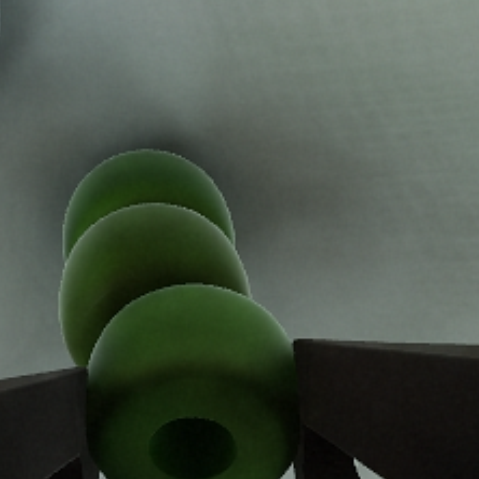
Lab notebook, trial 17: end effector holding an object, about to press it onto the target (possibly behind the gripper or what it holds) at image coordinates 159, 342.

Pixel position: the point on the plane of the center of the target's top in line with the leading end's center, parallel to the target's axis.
(192, 339)
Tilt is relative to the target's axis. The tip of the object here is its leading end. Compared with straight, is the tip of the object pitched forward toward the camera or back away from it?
The tip is pitched back away from the camera.
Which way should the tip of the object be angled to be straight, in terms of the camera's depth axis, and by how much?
Toward the camera, 2°
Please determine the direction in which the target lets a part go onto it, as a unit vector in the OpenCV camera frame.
[-0.11, -0.61, 0.79]
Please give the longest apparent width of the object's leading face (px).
185 px
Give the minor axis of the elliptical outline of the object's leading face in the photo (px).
145 px
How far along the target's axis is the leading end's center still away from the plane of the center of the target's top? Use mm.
4 mm
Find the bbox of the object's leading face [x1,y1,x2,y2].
[101, 278, 286, 423]
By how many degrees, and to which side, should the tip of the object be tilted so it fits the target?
6° to the left
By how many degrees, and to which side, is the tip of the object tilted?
6° to the right
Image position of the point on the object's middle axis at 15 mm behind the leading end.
(193, 430)
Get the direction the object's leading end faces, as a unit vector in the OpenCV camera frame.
[0.01, -0.60, 0.80]
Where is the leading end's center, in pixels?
(194, 355)
